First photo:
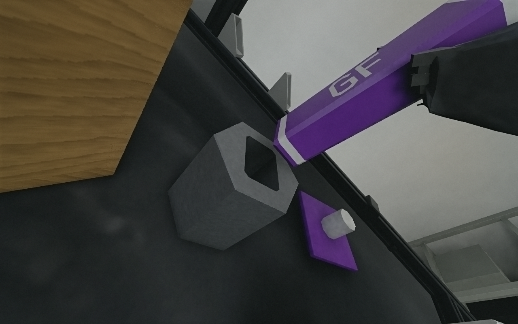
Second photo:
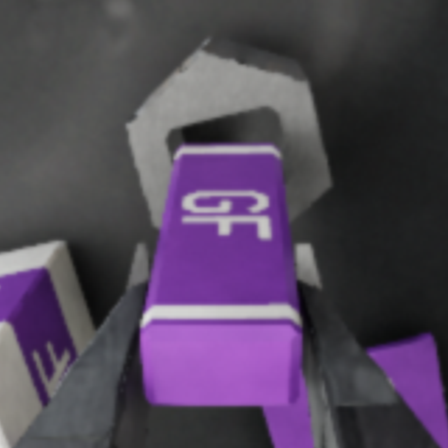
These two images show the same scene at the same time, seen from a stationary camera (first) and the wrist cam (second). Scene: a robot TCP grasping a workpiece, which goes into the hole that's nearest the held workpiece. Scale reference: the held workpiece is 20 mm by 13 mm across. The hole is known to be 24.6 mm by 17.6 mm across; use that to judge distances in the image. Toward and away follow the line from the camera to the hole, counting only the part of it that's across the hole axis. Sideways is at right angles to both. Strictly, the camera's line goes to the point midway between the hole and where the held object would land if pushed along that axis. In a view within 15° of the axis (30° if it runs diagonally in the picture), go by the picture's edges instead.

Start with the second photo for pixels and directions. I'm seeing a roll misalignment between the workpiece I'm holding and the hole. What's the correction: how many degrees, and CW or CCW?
13.4° CCW

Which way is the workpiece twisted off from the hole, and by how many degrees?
Clockwise, 13.4°

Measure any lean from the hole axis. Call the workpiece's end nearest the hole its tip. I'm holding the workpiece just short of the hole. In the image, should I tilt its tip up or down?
Down
